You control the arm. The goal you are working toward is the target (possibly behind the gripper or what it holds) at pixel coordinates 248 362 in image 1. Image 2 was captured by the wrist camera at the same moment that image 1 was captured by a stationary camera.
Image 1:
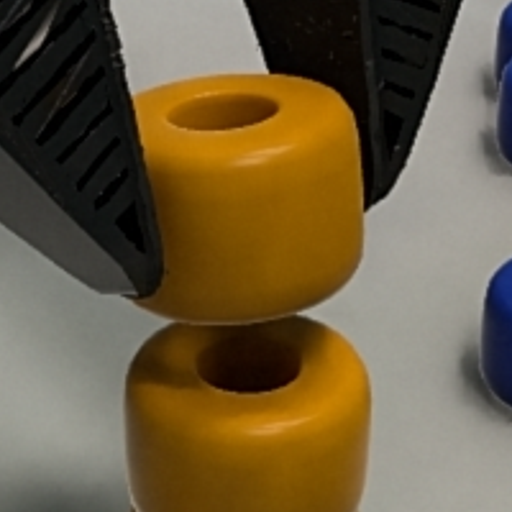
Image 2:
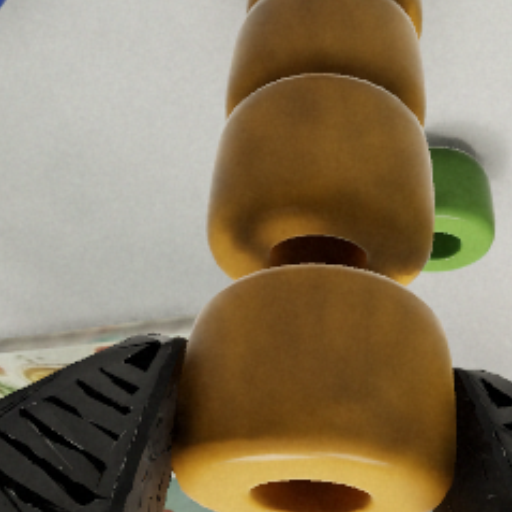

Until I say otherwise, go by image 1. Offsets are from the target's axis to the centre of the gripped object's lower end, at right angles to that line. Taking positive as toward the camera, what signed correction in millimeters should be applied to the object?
+2.0 mm

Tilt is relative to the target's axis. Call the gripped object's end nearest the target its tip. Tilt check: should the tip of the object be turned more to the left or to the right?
left

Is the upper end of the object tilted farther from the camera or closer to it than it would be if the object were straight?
farther

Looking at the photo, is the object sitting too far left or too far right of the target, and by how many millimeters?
Too far left, 1.1 mm
